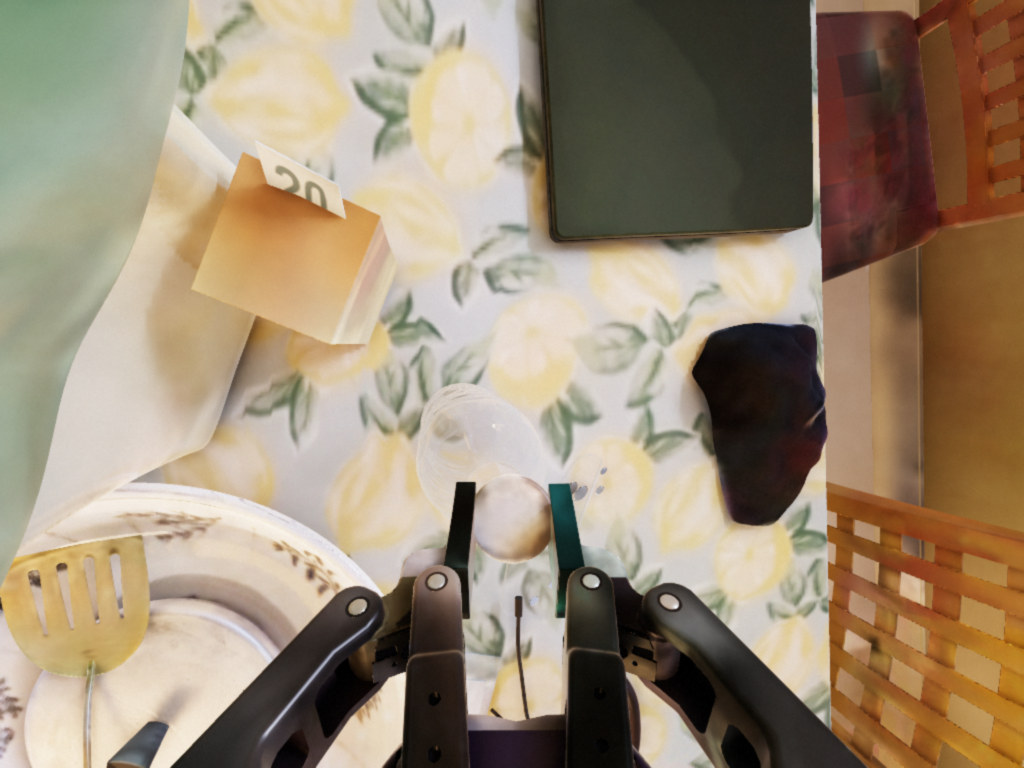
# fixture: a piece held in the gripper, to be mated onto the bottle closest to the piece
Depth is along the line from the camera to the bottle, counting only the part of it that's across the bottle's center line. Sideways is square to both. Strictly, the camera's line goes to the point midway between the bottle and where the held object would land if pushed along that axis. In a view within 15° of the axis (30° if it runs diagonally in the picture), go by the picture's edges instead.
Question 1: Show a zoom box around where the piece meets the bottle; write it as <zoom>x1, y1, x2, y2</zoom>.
<zoom>420, 420, 590, 590</zoom>
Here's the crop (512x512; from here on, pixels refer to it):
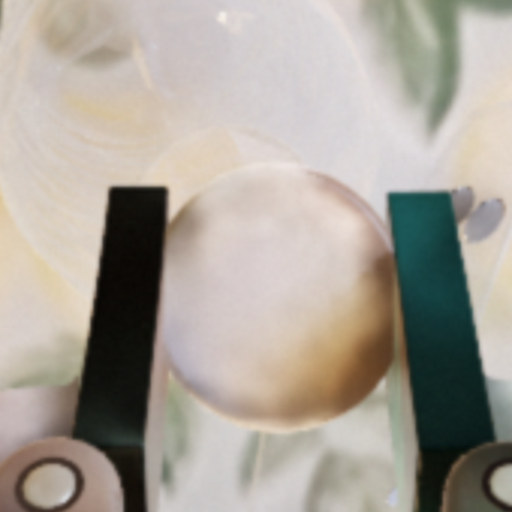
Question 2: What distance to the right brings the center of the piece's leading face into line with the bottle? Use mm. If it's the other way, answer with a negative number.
-2.0
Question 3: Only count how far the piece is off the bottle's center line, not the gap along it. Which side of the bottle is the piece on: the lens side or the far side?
the far side
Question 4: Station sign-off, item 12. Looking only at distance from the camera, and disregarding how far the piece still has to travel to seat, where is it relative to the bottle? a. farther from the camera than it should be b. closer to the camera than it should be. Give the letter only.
a
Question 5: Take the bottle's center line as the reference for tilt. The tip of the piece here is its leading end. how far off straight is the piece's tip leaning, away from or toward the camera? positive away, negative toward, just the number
+16°
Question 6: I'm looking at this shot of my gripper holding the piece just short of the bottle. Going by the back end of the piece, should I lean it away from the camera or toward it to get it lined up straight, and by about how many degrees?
Away from the camera, 16°
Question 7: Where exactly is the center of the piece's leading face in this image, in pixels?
(276, 283)
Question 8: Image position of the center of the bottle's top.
(239, 244)
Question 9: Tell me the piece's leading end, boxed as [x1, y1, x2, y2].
[156, 161, 397, 409]
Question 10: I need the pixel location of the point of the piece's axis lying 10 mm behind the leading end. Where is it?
(278, 294)
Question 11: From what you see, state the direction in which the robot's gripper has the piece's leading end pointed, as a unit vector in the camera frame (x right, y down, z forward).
[-0.01, 0.15, 0.99]
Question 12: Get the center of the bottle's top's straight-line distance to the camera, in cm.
17.7 cm
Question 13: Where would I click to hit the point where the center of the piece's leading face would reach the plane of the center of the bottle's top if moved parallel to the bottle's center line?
(268, 266)
